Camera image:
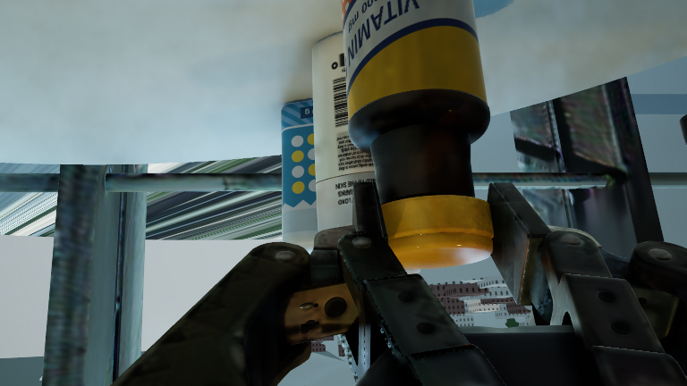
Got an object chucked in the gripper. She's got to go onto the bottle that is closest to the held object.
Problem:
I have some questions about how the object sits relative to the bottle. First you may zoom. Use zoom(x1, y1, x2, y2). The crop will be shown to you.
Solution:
zoom(320, 110, 540, 330)
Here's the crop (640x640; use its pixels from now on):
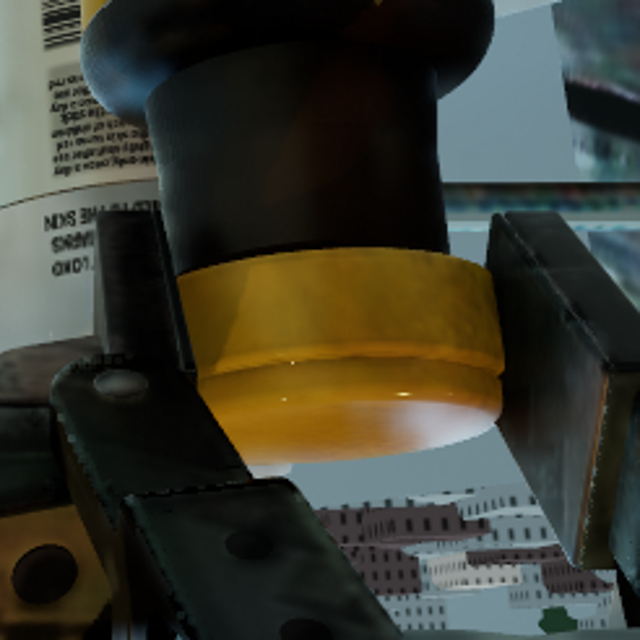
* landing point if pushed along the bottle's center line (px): (310, 282)
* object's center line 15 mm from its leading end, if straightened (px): (324, 434)
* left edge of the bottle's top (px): (166, 291)
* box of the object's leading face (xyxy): [134, 248, 494, 344]
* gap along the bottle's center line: 2 mm
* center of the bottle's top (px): (308, 278)

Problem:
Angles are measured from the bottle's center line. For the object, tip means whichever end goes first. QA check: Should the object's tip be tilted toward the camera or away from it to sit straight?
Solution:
The tip should be tilted 2° toward the camera.
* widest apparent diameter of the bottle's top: 287 px
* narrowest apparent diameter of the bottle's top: 66 px
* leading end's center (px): (311, 301)
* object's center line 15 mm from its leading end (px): (324, 433)
